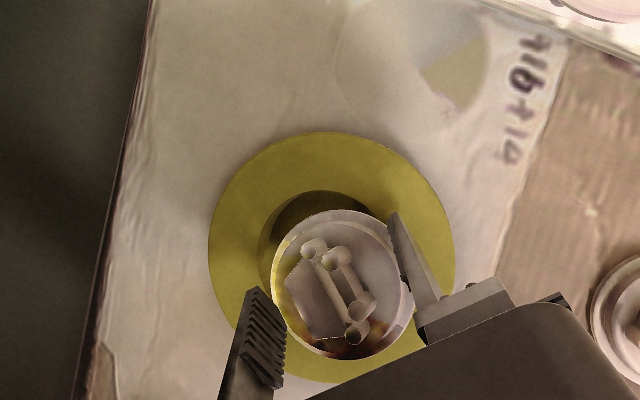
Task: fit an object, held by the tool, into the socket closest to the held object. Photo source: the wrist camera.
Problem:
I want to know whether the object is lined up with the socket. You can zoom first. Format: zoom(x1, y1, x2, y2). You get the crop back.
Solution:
zoom(170, 20, 550, 400)
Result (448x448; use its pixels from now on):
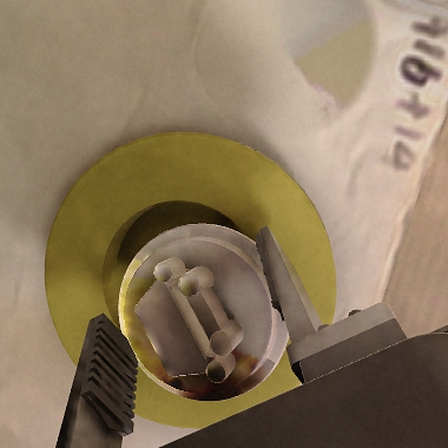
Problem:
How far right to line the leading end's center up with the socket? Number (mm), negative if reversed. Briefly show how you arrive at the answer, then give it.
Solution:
Leading end at x=202, y=310, socket at x=179, y=283
Gap along the axis ≈ 19.6 mm
Pushed straight in, it lands at x=212, y=298
Its miss has a component of 33.1 px right
Scale that way ≈ 2.3 px/mm
Offset = 33.1 / 2.3 = 14.4 mm
So: -14.4
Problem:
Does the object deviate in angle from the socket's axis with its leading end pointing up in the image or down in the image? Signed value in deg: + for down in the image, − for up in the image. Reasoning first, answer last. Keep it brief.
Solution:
Leading end at x=202, y=310
20 mm back along its center line: x=188, y=321
If it were straight, that would be at x=191, y=325
The difference has a component of 4.1 px up in the image
At about 2.79 px/mm, that's 4.1 / 2.79 = 1.5 mm
Its tail end leans asin(1.5 / 20) = 4° that way, so its leading end points down in the image
So: 4
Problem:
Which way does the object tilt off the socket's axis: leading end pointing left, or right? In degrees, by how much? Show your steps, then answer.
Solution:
Leading end at x=202, y=310
20 mm back along its center line: x=188, y=321
If it were straight, that would be at x=191, y=325
The difference has a component of 2.4 px left
At about 2.79 px/mm, that's 2.4 / 2.79 = 0.9 mm
Its tail end leans asin(0.9 / 20) = 3° that way, so its leading end points right
So: 3° right
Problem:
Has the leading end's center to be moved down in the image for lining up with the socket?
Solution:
No
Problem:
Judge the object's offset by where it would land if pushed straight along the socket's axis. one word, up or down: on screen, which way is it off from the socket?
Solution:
down
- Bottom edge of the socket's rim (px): x=179, y=364
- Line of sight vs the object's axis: 18°
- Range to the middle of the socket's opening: 22.8 cm
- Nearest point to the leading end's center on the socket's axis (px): x=167, y=294
